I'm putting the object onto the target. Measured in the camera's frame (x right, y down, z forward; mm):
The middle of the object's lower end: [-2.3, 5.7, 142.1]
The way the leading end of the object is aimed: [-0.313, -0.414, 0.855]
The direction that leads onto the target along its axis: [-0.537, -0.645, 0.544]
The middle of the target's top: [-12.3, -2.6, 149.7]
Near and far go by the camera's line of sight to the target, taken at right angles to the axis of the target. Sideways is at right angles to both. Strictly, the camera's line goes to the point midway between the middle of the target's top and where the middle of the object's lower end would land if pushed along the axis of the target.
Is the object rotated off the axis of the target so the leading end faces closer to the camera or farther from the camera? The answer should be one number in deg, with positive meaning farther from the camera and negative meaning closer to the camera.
26

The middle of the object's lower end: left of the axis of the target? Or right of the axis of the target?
Right

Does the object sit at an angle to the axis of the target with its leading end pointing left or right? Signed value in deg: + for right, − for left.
3
